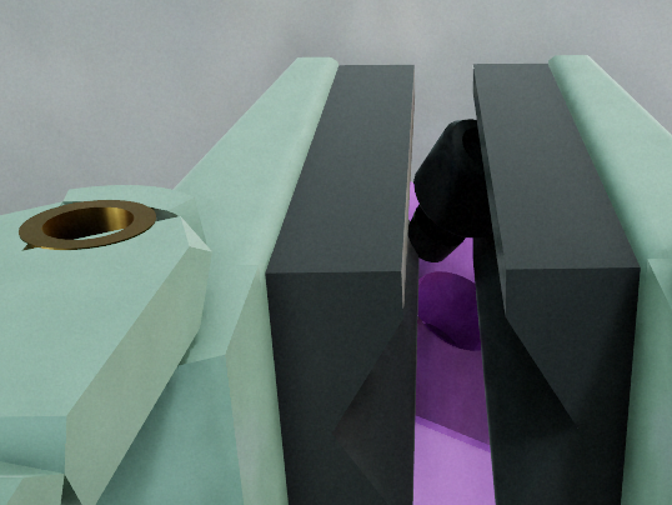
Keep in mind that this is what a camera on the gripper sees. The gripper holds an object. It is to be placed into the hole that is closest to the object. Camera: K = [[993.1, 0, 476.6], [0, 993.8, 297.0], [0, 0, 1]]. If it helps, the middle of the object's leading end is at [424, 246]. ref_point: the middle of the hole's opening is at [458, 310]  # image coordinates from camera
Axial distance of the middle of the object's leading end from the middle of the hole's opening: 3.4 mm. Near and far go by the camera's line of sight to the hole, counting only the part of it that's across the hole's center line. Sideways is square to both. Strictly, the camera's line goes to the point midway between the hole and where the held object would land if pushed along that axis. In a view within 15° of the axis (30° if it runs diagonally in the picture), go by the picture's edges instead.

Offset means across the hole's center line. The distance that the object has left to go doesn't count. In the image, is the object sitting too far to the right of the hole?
No

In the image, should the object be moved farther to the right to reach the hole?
Yes

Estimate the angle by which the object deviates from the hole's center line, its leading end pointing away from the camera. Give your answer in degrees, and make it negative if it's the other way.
0

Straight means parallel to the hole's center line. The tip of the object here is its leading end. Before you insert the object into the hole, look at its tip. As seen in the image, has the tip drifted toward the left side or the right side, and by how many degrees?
The left side, 2 degrees

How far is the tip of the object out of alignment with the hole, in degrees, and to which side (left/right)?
2 degrees, left

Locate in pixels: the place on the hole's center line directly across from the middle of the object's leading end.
[472, 290]

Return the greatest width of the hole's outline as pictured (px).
101 px

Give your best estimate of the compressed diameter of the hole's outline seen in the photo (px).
65 px

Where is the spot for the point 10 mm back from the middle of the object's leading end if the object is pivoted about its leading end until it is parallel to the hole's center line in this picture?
[467, 179]

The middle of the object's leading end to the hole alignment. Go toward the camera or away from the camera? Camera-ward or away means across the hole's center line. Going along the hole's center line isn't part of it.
toward

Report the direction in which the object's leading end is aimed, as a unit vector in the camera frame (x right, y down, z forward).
[-0.49, 0.60, 0.63]

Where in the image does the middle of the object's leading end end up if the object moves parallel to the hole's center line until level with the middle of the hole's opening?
[411, 266]

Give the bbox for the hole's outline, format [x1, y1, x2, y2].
[412, 271, 502, 350]

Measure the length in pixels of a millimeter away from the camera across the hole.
6.1

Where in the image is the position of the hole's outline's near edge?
[440, 339]
